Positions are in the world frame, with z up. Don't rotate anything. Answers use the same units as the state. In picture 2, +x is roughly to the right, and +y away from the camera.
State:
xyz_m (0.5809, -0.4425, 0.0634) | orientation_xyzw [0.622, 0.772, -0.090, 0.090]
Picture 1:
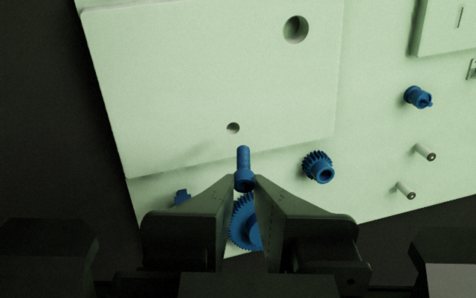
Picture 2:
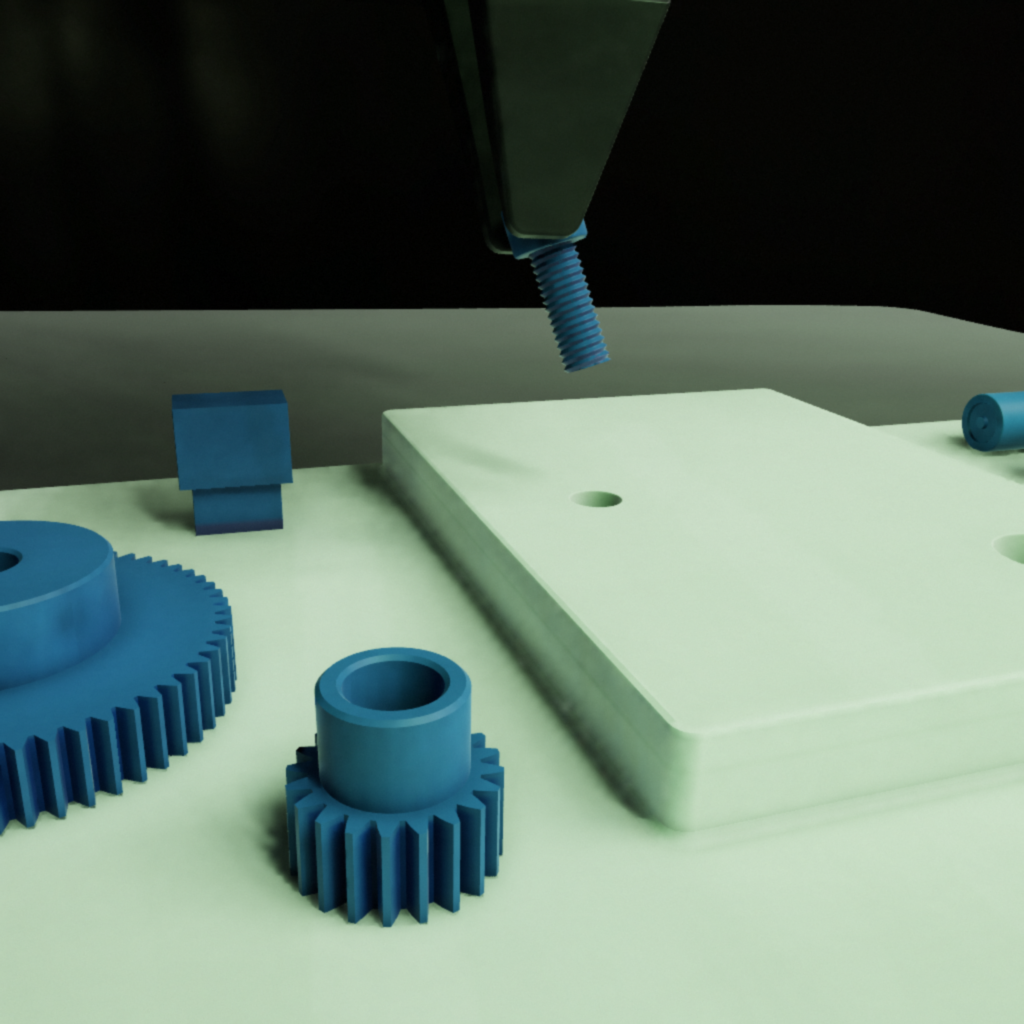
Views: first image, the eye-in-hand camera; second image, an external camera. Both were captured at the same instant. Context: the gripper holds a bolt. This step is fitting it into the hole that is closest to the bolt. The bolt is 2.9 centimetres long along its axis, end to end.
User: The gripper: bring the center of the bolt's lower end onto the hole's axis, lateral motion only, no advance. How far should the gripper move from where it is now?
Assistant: (0.0025, 0.0012, 0.0000)
